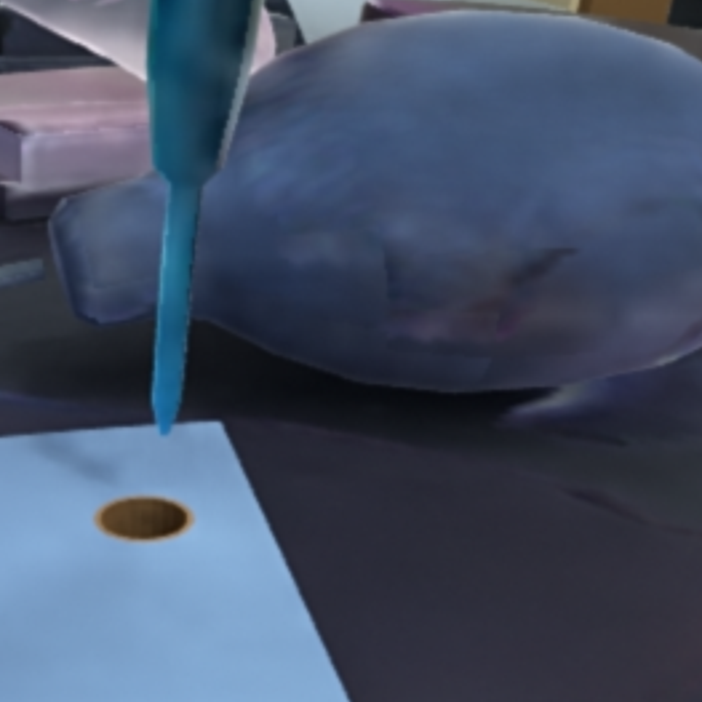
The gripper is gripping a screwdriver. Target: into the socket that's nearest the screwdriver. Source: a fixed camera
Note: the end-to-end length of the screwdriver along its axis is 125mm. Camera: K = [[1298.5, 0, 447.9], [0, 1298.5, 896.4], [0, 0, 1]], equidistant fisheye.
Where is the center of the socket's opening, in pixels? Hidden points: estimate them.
(143, 518)
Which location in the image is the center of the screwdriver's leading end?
(164, 433)
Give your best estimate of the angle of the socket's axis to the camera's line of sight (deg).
59
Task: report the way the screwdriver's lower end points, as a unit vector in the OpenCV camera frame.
[-0.19, 0.59, 0.79]
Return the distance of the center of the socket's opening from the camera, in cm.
8.7 cm
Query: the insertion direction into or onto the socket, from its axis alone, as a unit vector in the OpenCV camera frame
[-0.17, 0.67, 0.72]
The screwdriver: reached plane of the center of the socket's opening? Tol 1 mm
no
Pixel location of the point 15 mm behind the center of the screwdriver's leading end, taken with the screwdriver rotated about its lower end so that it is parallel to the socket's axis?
(179, 214)
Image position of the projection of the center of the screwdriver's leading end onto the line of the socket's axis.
(146, 446)
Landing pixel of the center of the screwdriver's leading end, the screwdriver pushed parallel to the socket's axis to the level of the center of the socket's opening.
(160, 504)
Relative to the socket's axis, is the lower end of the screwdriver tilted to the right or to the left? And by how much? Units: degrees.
1° left
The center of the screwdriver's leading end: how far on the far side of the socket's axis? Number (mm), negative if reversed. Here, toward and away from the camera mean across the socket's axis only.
+1.8
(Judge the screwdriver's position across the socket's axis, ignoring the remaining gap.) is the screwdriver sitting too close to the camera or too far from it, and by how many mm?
too far from the camera, 1.8 mm
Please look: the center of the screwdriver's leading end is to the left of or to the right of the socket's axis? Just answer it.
right
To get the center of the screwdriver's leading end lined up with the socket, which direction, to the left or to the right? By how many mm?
1.1 mm left
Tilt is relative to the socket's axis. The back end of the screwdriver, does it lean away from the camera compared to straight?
No
